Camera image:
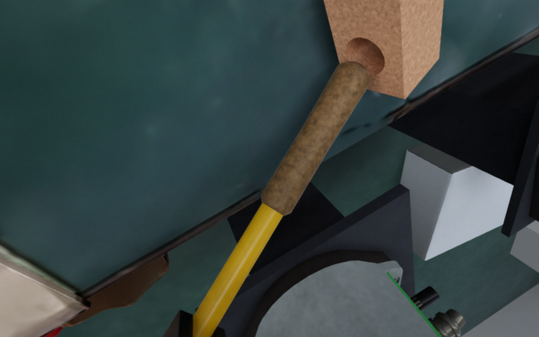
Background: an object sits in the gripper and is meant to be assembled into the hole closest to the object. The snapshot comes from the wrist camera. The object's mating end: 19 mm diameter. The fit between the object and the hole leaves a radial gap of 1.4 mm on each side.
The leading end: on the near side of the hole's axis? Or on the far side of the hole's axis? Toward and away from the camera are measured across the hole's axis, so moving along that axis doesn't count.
far side

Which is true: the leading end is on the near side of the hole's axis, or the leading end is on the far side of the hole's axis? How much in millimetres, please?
far side, 6 mm

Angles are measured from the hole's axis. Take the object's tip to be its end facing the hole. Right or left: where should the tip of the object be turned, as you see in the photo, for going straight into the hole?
right

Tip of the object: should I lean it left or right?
Right.

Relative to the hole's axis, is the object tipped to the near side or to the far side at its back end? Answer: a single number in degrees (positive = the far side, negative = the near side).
3

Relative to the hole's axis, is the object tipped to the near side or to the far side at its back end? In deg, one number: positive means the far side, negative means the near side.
3
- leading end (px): (356, 70)
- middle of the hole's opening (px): (364, 57)
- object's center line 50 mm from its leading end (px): (307, 152)
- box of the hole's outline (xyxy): [346, 37, 384, 75]
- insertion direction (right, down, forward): [0.65, -0.74, 0.15]
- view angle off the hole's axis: 52°
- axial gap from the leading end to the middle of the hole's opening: 4 mm
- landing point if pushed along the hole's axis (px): (360, 65)
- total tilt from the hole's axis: 11°
